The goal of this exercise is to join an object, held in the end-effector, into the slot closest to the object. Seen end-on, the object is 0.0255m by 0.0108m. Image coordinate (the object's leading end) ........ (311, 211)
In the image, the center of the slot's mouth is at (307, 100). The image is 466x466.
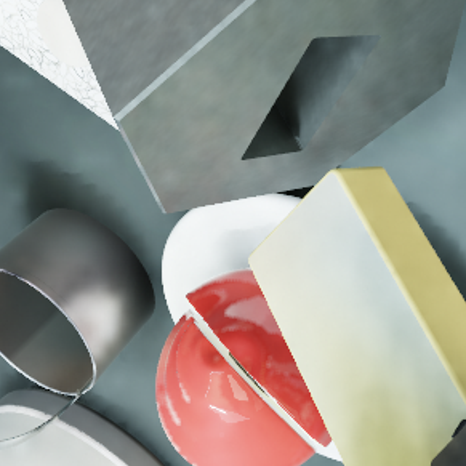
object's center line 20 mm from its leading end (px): (372, 325)
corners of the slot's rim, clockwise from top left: (313, 37), (382, 34), (303, 150), (239, 160)
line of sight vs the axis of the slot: 61°
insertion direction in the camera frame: [-0.43, -0.78, 0.45]
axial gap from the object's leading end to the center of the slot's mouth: 11.4 mm
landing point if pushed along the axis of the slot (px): (279, 154)
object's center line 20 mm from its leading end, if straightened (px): (373, 324)

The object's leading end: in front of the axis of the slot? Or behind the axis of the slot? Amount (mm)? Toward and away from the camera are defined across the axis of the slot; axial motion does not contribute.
behind, 11.3 mm

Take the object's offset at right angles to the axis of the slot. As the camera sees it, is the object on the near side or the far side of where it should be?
the far side

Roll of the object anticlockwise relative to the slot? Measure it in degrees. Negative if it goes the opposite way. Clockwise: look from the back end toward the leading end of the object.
-9

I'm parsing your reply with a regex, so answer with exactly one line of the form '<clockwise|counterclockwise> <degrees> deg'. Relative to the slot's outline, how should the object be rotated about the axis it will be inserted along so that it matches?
counterclockwise 9 deg

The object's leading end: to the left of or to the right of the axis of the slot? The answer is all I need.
left
